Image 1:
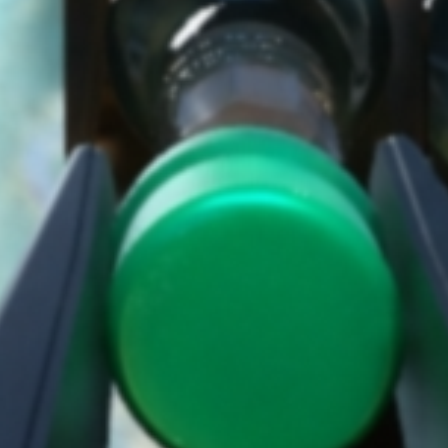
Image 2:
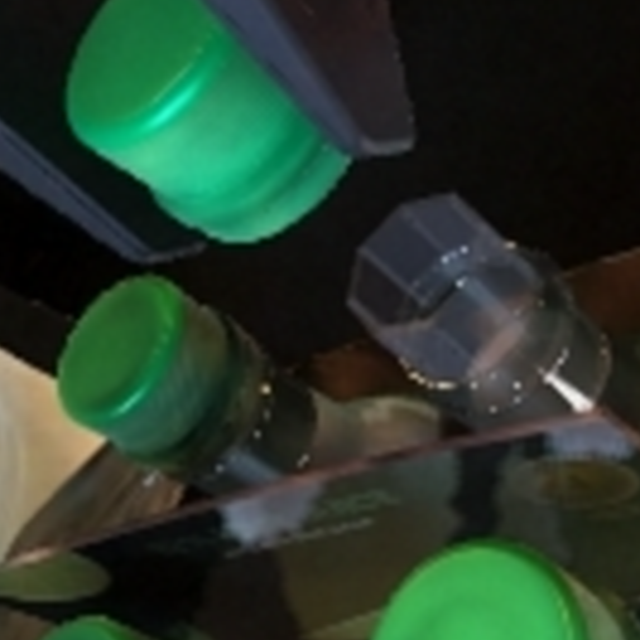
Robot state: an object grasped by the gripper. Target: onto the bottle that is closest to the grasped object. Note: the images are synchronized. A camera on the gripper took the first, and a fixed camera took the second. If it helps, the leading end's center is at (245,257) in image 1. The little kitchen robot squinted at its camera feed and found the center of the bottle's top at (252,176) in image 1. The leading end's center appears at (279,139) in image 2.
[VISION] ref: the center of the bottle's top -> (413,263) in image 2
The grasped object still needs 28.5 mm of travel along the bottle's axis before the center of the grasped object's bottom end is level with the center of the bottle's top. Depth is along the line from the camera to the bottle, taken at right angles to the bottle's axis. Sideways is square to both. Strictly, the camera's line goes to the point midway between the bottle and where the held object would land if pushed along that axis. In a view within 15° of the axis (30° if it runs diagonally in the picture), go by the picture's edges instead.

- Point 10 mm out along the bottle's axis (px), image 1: (253,205)
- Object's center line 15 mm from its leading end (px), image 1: (251,318)
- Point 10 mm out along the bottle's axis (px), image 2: (368,222)
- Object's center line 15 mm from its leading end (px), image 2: (182,58)
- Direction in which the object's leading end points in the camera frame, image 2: [0.59, 0.43, 0.69]
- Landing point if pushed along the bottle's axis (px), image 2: (420,270)
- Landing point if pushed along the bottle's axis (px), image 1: (243,164)
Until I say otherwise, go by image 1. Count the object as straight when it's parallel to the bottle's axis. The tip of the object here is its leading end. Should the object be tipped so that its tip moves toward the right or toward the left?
Its tip should move toward the right.
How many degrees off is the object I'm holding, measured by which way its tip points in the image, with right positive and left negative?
-2°
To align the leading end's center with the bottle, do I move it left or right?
Right
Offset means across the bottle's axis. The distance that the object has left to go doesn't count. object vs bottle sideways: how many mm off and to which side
1.0 mm, left
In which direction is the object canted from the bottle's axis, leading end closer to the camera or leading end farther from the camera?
Farther
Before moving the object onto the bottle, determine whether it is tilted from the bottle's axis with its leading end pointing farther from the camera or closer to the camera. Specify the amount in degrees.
Farther, 2 degrees
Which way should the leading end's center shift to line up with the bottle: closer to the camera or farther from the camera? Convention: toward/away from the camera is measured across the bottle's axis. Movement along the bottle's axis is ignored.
Farther
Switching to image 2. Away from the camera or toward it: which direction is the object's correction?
Away from the camera.
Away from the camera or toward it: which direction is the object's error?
Toward the camera.
